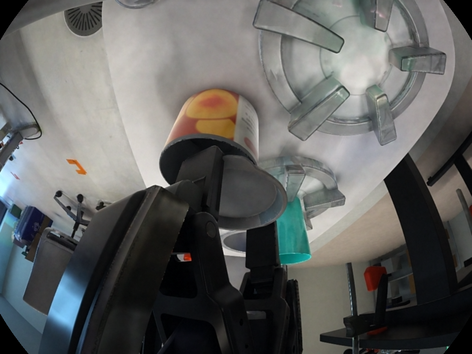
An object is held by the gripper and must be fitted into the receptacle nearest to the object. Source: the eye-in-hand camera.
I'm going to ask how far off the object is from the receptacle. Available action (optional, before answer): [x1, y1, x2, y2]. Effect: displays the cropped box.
[90, 80, 330, 320]
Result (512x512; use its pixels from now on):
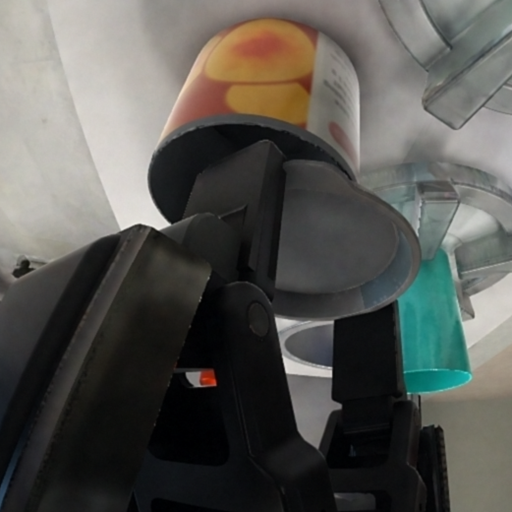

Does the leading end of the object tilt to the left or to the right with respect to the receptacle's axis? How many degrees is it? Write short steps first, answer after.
Leading end at (304, 241)
10 mm back along its center line: (301, 270)
If it were straight, that would be at (301, 271)
The difference has a component of 0.6 px to the left
At about 3.6 px/mm, that's 0.6 / 3.6 = 0.2 mm
Its tail end leans asin(0.2 / 10) = 1° that way, so its leading end points to the right
=> Right, 1°

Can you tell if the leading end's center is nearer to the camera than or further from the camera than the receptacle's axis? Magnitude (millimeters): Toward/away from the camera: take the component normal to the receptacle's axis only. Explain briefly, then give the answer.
Leading end at (304, 241), receptacle at (250, 205)
Gap along the axis ≈ 6.4 mm
Pushed straight in, it lands at (305, 223)
Its miss has a component of 10.8 px further from the camera
Scale that way ≈ 2.03 px/mm
Offset = 10.8 / 2.03 = 5.3 mm
=> Further, 5.3 mm

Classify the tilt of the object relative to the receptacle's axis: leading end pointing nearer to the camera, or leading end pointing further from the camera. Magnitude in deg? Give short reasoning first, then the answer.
Leading end at (304, 241)
10 mm back along its center line: (301, 270)
If it were straight, that would be at (301, 271)
The difference has a component of 1.4 px nearer to the camera
At about 1.78 px/mm, that's 1.4 / 1.78 = 0.8 mm
Its tail end leans asin(0.8 / 10) = 5° that way, so its leading end points further from the camera
=> Further, 5°
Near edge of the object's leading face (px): (320, 169)
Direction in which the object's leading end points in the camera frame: [0.06, -0.73, 0.68]
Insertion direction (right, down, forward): [0.06, -0.78, 0.62]
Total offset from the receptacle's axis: 17.8 mm
